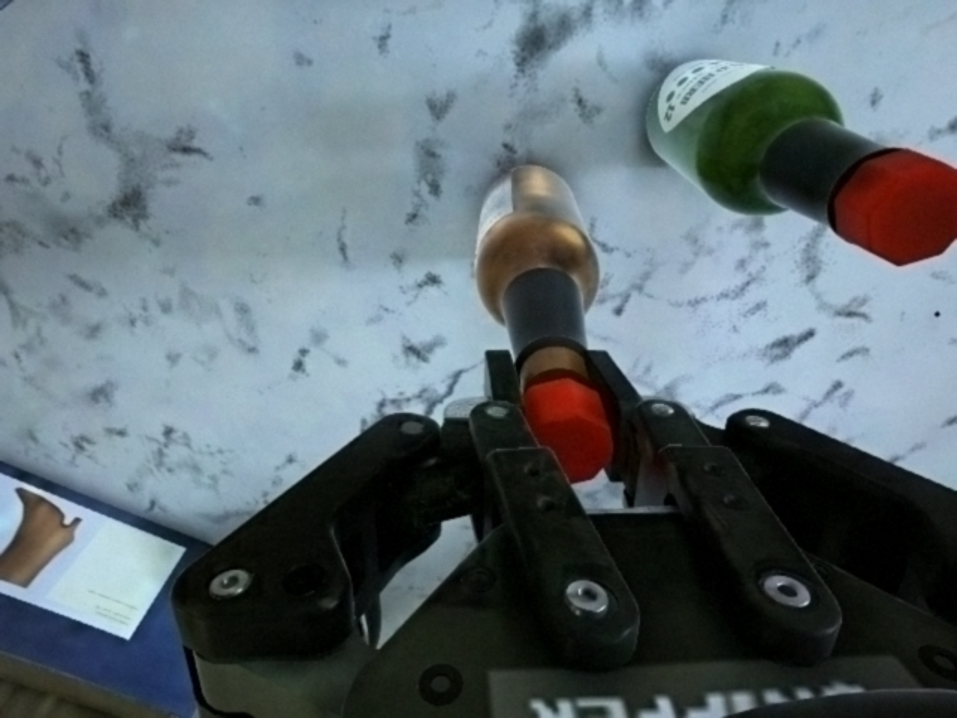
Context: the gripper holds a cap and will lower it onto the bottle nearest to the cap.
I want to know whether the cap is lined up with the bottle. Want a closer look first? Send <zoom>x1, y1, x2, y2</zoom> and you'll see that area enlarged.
<zoom>440, 330, 620, 510</zoom>
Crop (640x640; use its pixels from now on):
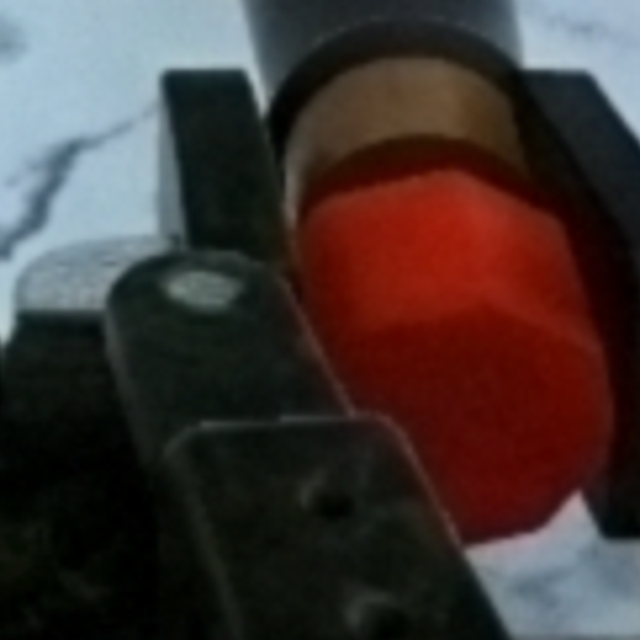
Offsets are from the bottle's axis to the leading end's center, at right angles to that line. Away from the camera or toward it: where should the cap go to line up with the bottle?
Away from it
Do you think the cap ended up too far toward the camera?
Yes
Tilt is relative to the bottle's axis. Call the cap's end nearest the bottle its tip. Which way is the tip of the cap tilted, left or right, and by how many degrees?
Left, 5 degrees
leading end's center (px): (414, 305)
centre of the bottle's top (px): (419, 243)
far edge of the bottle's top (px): (433, 346)
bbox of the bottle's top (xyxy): [292, 135, 548, 345]
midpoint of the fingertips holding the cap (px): (365, 182)
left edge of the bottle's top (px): (291, 260)
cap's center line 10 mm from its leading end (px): (440, 395)
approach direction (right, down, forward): [0.04, -0.50, 0.86]
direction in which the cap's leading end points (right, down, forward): [-0.07, -0.54, 0.84]
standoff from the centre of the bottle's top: 0.0109 m
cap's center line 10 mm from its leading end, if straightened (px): (426, 390)
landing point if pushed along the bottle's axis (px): (403, 223)
